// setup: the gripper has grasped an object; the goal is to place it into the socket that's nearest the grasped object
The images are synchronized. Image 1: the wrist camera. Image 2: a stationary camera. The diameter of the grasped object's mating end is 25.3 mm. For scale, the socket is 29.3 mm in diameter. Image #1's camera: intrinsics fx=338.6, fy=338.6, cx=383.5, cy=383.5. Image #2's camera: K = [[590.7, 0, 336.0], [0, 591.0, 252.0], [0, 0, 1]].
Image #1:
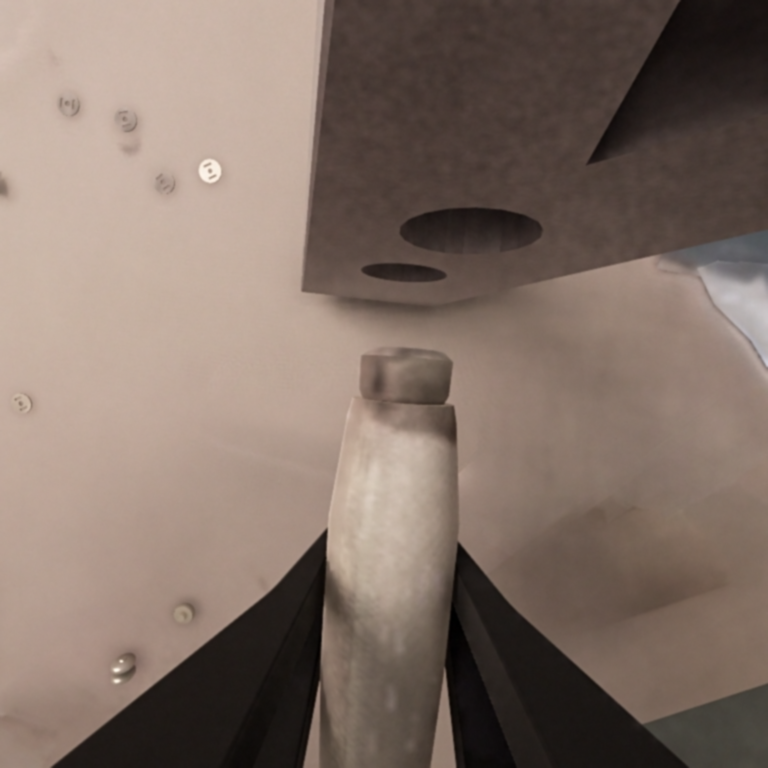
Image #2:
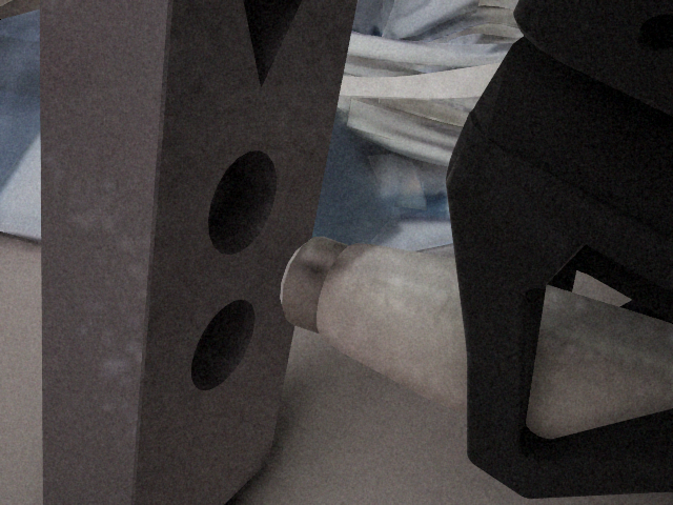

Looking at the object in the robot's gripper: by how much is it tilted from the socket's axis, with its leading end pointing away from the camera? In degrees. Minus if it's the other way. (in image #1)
5.7
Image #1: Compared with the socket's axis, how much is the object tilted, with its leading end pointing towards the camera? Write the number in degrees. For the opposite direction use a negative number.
-5.7
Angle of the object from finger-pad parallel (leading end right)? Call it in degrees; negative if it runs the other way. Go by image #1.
1.3
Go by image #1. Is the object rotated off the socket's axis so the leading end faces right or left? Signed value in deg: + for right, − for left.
-0.6
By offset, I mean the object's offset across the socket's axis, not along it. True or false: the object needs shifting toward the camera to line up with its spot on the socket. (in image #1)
True
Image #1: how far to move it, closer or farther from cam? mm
closer, 5.3 mm
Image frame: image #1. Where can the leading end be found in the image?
x=406, y=351
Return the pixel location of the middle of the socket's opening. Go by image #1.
x=467, y=235
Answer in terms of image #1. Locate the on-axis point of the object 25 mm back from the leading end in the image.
x=398, y=454
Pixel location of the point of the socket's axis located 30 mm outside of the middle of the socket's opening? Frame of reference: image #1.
x=453, y=375
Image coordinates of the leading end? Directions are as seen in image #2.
x=301, y=278
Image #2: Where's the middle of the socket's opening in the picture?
x=244, y=203
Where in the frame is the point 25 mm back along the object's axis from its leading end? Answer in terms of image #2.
x=393, y=310
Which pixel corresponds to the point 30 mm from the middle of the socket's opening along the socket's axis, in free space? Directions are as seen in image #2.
x=341, y=242
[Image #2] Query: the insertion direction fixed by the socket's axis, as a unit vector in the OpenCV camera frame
[-0.86, -0.35, 0.38]
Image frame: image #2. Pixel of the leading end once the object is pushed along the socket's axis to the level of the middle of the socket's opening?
x=220, y=242
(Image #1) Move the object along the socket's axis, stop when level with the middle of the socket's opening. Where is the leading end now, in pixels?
x=416, y=241
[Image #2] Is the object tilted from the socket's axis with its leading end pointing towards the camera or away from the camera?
away
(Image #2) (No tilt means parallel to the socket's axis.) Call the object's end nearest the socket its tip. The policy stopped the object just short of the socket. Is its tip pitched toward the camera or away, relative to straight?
Its tip is pitched away from the camera.
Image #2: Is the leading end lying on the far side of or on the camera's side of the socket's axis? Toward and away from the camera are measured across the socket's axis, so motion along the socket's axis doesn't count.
camera's side
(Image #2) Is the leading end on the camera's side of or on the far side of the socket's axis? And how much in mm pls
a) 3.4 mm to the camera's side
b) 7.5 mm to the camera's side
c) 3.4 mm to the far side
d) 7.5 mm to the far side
a
